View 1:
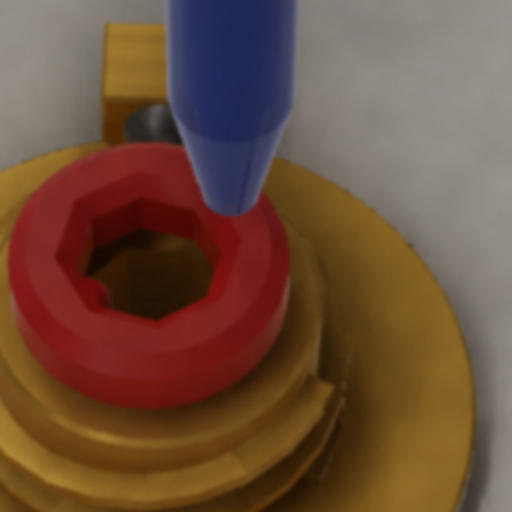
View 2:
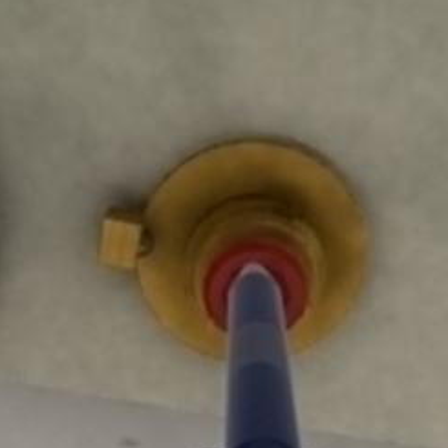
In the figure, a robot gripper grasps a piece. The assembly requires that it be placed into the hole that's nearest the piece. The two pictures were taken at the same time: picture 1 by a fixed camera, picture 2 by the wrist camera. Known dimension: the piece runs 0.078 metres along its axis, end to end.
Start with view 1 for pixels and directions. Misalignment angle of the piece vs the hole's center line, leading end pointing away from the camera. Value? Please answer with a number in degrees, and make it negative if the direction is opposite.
-2

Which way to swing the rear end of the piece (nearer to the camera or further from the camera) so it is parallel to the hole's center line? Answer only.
nearer

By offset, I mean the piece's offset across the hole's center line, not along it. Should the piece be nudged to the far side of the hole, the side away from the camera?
No
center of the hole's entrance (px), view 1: (148, 248)
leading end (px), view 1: (230, 195)
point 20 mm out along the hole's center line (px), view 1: (143, 62)
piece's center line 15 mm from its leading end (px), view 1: (231, 48)
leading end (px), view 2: (253, 272)
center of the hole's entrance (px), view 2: (255, 295)
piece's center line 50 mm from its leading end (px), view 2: (261, 431)
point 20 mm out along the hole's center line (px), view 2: (262, 344)
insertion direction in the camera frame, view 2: [-0.02, -0.41, 0.91]
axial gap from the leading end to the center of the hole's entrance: 3.8 mm
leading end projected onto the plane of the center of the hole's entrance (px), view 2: (252, 265)
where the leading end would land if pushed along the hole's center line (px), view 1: (230, 228)
